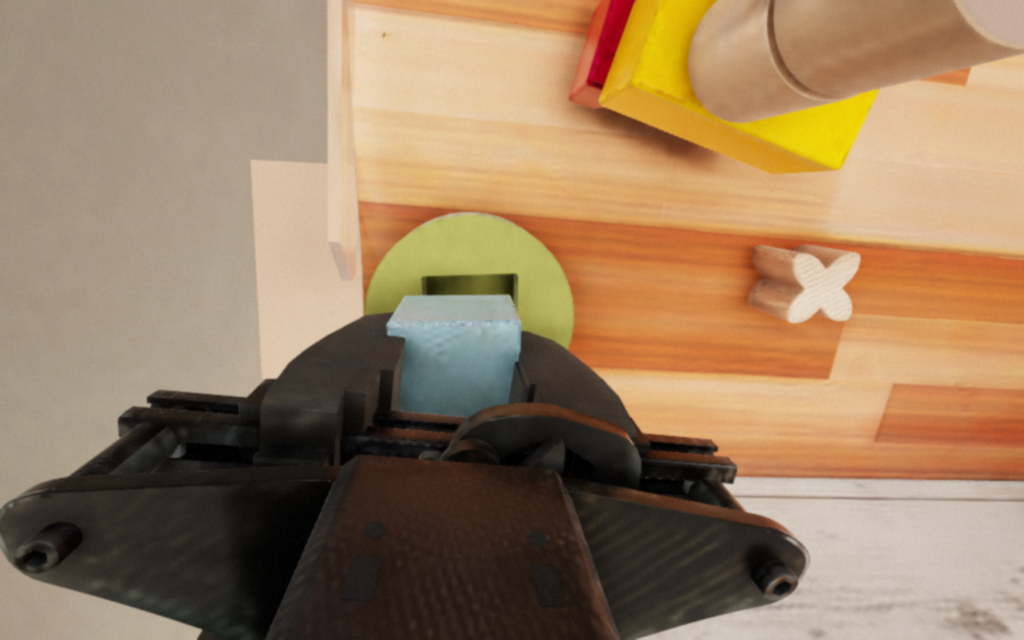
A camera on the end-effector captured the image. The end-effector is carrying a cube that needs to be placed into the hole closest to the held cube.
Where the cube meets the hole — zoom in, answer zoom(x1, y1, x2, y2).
zoom(370, 190, 580, 400)
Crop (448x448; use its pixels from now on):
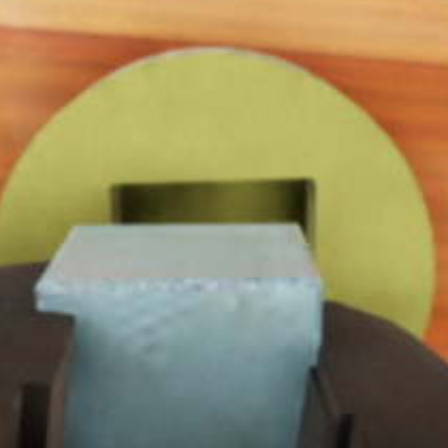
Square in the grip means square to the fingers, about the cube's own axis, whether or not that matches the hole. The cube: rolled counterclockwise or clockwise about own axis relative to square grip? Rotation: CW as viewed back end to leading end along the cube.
Counterclockwise
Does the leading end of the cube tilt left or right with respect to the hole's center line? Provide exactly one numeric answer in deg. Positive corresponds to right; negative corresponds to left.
0
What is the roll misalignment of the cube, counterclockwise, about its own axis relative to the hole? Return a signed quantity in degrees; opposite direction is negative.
-2
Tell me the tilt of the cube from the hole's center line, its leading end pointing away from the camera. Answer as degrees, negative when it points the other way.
0
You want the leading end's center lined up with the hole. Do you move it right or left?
Right
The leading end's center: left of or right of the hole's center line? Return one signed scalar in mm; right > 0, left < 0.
-3.8
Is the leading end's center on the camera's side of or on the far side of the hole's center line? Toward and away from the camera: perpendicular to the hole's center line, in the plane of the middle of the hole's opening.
Camera's side
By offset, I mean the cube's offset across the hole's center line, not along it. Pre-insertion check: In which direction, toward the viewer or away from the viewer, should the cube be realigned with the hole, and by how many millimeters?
Away from the viewer, 0.8 mm
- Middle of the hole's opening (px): [216, 282]
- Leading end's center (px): [188, 333]
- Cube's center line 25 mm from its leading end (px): [185, 408]
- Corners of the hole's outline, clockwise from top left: [108, 182], [315, 178], [315, 375], [120, 383]
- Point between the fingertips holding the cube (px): [185, 370]
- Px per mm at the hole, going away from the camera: 6.0
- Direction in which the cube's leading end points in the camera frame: [-0.10, -0.27, 0.96]
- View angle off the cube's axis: 19°
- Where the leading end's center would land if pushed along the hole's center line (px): [192, 276]
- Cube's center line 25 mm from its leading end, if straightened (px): [183, 409]
